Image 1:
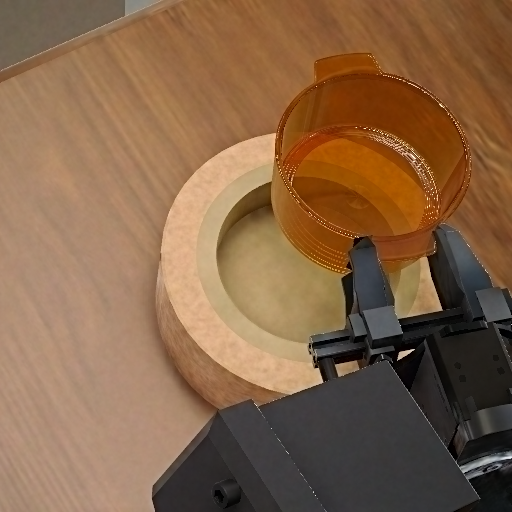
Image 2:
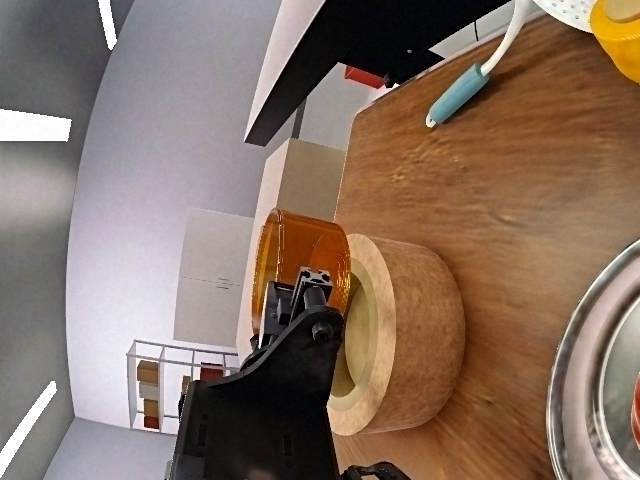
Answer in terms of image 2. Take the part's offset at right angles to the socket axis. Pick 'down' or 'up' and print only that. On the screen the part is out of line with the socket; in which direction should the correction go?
down
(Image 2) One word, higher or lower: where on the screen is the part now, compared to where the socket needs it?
higher
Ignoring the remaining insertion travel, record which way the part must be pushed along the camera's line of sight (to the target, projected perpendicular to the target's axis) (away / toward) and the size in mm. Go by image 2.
Toward, 1.0 mm
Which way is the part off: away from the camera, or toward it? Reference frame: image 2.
away
